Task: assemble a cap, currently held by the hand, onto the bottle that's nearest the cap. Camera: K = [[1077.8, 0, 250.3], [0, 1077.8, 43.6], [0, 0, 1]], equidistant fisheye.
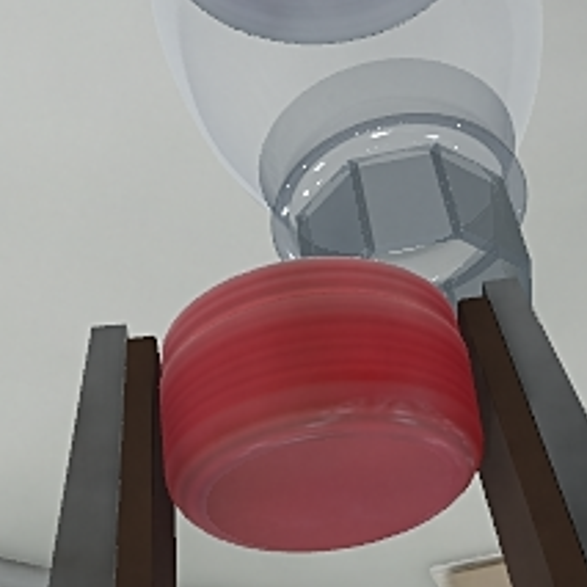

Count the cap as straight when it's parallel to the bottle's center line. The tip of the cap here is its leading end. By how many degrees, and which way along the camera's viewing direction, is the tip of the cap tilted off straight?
4° toward the camera

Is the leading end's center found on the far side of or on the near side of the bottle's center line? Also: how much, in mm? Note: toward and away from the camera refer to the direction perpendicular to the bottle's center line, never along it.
near side, 3.8 mm

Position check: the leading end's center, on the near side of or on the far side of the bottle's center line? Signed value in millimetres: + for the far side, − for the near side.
-3.8
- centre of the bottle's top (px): (423, 313)
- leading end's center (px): (310, 348)
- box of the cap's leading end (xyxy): [161, 253, 456, 425]
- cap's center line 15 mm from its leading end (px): (326, 469)
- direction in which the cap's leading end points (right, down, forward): [-0.07, -0.62, 0.78]
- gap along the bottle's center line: 5.1 mm
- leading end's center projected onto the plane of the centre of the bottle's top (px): (305, 313)
